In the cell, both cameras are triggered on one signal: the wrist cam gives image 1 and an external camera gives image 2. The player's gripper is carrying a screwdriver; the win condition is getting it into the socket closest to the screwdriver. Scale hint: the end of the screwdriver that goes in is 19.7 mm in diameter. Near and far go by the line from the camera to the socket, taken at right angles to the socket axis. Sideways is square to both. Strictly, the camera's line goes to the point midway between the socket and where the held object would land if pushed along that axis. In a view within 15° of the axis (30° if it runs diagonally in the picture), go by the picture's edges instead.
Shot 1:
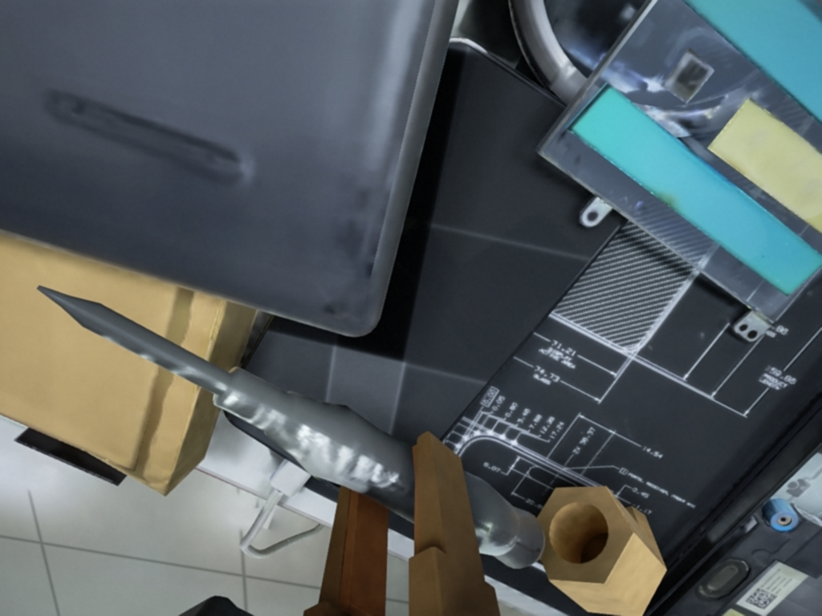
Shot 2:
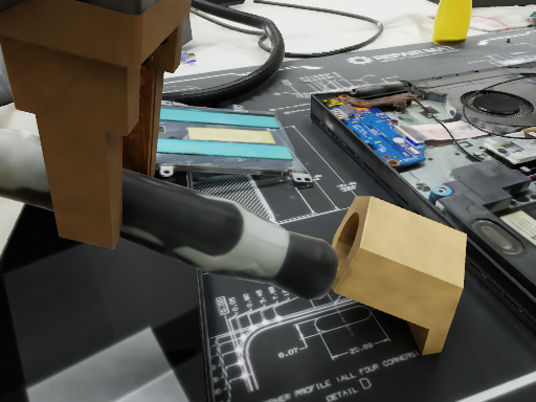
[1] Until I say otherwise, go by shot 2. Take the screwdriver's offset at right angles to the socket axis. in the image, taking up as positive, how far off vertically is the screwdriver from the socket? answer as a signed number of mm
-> -11.9 mm

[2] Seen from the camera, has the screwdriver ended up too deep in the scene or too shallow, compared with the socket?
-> Too shallow

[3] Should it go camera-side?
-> No.

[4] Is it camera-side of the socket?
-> Yes.

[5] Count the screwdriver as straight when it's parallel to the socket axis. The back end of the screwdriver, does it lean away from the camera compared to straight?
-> No
